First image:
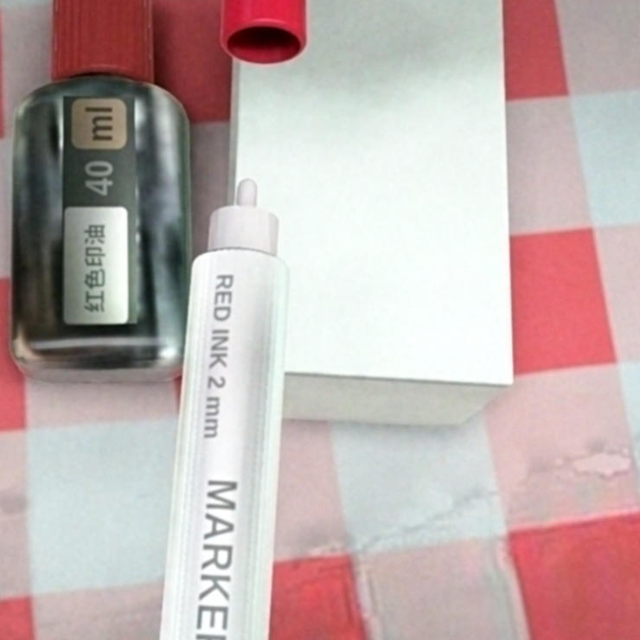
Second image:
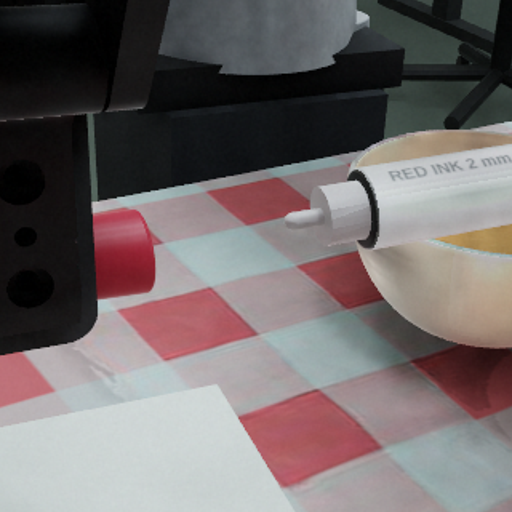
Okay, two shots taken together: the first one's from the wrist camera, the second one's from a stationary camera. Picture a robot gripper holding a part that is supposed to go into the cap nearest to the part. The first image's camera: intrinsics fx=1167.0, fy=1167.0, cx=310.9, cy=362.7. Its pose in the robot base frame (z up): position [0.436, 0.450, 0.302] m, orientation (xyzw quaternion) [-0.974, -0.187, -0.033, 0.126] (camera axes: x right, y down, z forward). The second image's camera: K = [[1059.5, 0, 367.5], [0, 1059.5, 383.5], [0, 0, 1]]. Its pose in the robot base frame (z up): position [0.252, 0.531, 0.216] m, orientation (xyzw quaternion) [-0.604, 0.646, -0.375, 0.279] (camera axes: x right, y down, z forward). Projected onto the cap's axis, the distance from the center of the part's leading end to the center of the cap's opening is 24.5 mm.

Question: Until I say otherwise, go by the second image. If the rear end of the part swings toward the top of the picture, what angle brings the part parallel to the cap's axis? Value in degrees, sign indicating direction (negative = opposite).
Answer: -1
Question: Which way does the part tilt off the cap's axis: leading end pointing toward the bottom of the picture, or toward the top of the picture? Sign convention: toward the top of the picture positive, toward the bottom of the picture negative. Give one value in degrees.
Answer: -1
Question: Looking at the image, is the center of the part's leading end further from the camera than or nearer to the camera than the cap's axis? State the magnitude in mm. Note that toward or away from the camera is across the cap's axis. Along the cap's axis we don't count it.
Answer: 3.4 mm nearer
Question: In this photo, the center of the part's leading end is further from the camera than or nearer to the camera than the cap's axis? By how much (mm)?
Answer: 3.4 mm nearer
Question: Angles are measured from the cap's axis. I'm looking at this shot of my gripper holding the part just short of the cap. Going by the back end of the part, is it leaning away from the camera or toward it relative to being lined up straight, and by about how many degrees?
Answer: Toward the camera, 5°
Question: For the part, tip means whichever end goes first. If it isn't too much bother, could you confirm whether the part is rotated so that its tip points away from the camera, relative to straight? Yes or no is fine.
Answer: Yes
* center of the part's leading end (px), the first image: x=248, y=179
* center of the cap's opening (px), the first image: x=264, y=45
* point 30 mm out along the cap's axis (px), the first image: x=261, y=220
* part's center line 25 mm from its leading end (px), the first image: x=236, y=332
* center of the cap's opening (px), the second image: x=143, y=250
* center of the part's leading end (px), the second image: x=284, y=222
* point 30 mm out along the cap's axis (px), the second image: x=306, y=227
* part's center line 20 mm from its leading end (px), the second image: x=388, y=205
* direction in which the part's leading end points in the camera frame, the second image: [-0.91, 0.21, -0.35]
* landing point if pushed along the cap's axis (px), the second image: x=147, y=242
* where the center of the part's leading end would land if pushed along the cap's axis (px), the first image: x=250, y=35
